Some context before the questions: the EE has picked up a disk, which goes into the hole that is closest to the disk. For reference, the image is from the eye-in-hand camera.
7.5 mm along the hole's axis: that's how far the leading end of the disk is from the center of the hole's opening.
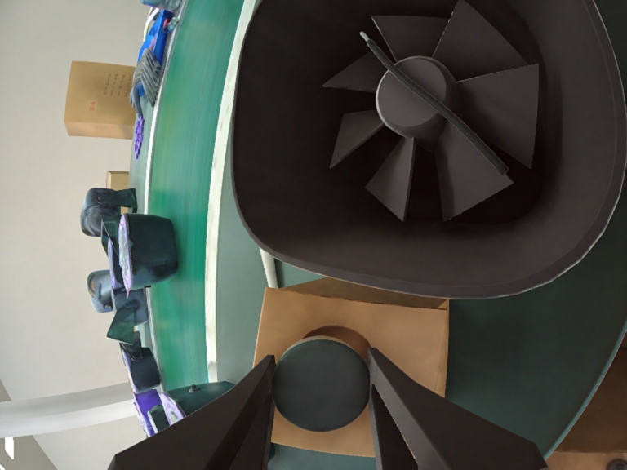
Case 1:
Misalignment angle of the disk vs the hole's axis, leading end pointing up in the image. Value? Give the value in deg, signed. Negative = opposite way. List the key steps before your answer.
Leading end at [320, 378]
10 mm back along its center line: [321, 385]
If it were straight, that would be at [318, 384]
The difference has a component of 0.4 px down in the image
At about 2.36 px/mm, that's 0.4 / 2.36 = 0.2 mm
Its back end leans asin(0.2 / 10) = 1° that way, so its leading end points up in the image
Answer: 1

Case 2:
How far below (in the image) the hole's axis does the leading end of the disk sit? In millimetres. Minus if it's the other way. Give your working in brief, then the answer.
Leading end at [320, 378], hole at [333, 368]
Gap along the axis ≈ 7.5 mm
Pushed straight in, it lands at [321, 374]
Its miss has a component of 6.1 px down in the image
Scale that way ≈ 2.08 px/mm
Offset = 6.1 / 2.08 = 2.9 mm
Answer: 2.9

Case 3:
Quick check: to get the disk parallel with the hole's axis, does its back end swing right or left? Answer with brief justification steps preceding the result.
Leading end at [320, 378]
10 mm back along its center line: [321, 385]
If it were straight, that would be at [318, 384]
The difference has a component of 2.2 px right
At about 2.56 px/mm, that's 2.2 / 2.56 = 0.9 mm
Its back end leans asin(0.9 / 10) = 5° that way, so its leading end points left
Answer: Left

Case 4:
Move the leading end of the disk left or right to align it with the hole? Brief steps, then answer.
Leading end at [320, 378], hole at [333, 368]
Gap along the axis ≈ 7.5 mm
Pushed straight in, it lands at [321, 374]
Its miss has a component of 11.5 px left
Scale that way ≈ 2.22 px/mm
Offset = 11.5 / 2.22 = 5.2 mm
Answer: Right

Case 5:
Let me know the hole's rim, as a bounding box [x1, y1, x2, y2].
[289, 325, 377, 409]

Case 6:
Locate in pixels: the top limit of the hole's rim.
[333, 325]

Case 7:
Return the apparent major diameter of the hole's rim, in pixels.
89 px

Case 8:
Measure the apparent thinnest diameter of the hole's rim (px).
83 px

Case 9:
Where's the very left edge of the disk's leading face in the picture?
[275, 377]

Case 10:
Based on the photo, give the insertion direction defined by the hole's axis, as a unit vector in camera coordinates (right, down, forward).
[0.09, 0.27, 0.96]

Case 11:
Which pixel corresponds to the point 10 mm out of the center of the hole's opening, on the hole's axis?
[332, 373]

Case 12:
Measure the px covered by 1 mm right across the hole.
2.2
